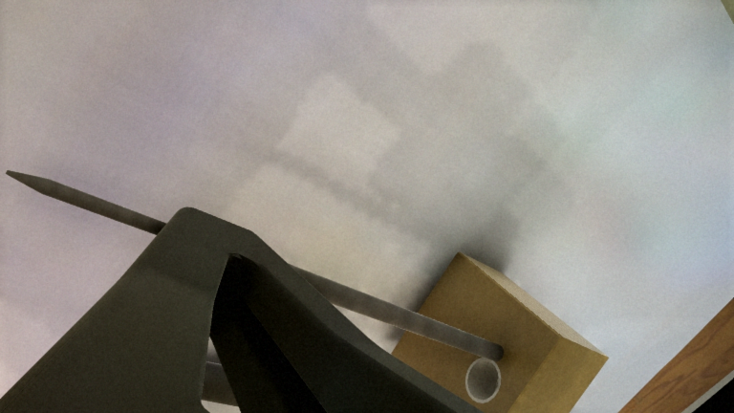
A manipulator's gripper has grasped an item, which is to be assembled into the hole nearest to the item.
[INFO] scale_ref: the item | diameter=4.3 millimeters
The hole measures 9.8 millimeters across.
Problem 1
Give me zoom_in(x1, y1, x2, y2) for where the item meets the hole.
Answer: zoom_in(400, 243, 570, 413)
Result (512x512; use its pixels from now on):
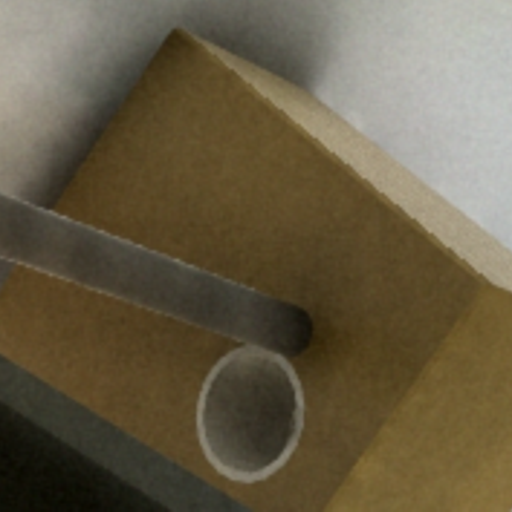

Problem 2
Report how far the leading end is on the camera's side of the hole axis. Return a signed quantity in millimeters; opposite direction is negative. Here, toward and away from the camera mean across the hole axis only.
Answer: +2.4

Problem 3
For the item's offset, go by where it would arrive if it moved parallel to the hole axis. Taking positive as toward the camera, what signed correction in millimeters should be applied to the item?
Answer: -2.4 mm

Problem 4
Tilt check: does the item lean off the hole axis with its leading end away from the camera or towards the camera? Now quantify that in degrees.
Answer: 1 deg away
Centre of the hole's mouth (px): (248, 412)
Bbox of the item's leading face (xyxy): [270, 305, 312, 357]
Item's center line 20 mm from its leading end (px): (134, 273)
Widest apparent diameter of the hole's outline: 119 px
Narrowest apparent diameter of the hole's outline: 92 px
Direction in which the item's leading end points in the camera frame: [0.74, 0.38, 0.55]
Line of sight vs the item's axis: 38 deg
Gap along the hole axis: 0.5 mm
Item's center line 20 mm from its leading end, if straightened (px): (131, 272)
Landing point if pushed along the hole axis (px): (294, 332)
